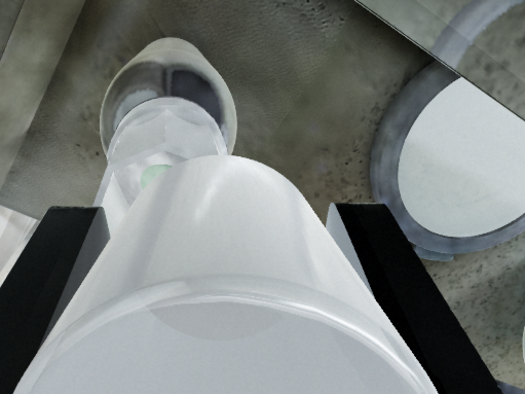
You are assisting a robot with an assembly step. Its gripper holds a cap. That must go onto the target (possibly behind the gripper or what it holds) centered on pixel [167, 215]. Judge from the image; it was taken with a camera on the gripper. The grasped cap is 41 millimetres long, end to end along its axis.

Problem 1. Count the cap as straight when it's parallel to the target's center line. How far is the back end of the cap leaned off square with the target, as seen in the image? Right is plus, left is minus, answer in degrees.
-6°
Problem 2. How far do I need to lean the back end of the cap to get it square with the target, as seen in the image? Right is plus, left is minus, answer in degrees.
6°
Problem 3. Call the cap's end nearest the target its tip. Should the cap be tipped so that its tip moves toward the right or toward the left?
Its tip should move toward the left.
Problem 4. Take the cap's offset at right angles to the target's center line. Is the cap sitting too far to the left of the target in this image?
No
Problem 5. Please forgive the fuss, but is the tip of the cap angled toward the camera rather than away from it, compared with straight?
No
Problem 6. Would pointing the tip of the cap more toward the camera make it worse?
No
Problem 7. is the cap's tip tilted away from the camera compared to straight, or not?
yes
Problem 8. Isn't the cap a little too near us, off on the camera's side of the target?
No
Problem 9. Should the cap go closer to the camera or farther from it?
Closer
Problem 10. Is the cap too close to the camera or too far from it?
Too far
